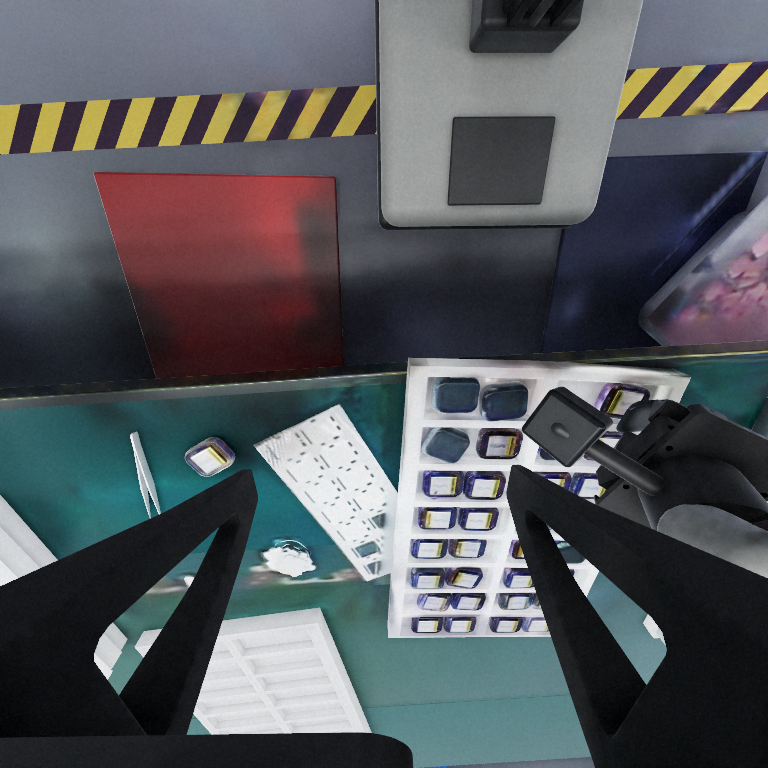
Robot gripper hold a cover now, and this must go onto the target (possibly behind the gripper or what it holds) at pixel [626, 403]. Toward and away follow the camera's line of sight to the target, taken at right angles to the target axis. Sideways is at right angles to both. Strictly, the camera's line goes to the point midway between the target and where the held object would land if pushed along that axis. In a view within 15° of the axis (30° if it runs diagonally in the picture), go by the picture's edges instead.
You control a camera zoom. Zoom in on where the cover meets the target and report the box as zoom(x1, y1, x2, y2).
zoom(590, 350, 700, 460)
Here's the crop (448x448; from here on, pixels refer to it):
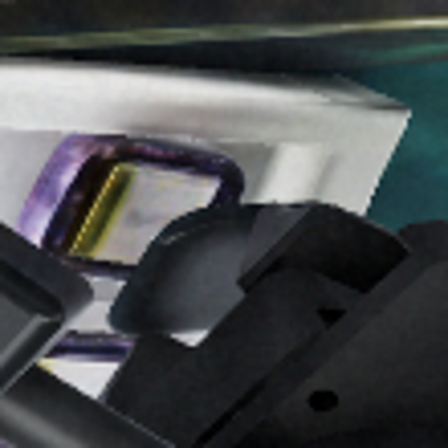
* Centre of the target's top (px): [146, 218]
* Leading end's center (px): [217, 268]
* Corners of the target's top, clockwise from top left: [117, 162], [227, 179], [174, 272], [68, 257]
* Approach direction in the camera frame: [-0.03, -0.42, 0.91]
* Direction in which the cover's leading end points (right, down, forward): [-0.14, -0.57, 0.81]
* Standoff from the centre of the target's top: 0.027 m
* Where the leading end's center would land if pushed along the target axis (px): [136, 213]
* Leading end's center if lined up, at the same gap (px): [228, 273]
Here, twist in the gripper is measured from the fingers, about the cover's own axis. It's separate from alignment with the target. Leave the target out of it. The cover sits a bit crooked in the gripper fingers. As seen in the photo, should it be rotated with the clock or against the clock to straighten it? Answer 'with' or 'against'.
with
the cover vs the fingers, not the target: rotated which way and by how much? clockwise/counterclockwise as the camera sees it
counterclockwise, 16°
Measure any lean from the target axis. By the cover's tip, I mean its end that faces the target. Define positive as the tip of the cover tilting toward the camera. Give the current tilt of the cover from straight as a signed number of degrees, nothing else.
11
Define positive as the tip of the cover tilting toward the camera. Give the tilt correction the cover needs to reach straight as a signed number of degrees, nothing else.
-11
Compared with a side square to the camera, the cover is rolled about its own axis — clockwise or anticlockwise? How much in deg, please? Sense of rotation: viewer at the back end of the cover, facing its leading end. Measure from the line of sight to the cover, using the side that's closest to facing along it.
Anticlockwise, 33°
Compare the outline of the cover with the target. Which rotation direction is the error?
Counterclockwise
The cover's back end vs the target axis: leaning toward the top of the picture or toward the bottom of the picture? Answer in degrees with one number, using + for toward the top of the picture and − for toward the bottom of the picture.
-5
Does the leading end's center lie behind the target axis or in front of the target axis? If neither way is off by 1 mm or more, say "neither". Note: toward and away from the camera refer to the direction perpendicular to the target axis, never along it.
In front
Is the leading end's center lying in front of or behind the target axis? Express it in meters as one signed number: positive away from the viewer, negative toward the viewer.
-0.003
